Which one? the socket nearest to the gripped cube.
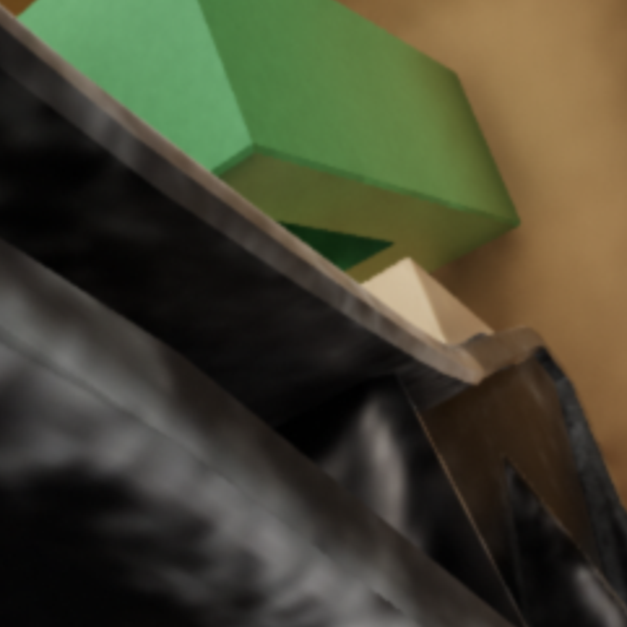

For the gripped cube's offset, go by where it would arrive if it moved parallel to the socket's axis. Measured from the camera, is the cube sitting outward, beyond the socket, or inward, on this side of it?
Inward

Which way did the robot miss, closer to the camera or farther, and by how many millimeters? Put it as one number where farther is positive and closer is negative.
-4.2 mm

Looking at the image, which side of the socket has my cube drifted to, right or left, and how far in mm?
Right, 13.3 mm

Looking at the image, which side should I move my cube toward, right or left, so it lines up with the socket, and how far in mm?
Left, 13.3 mm

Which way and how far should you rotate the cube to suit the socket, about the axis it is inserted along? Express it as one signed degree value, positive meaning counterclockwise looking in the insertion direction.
+7.0°

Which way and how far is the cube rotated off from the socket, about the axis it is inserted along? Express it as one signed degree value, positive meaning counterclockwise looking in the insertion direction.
-7.0°

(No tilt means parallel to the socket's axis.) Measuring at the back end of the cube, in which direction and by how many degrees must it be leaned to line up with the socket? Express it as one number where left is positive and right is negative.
-1.9°

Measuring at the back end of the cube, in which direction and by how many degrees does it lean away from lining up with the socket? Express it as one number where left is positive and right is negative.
+1.9°

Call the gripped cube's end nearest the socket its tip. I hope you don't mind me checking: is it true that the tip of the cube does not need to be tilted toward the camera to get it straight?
No
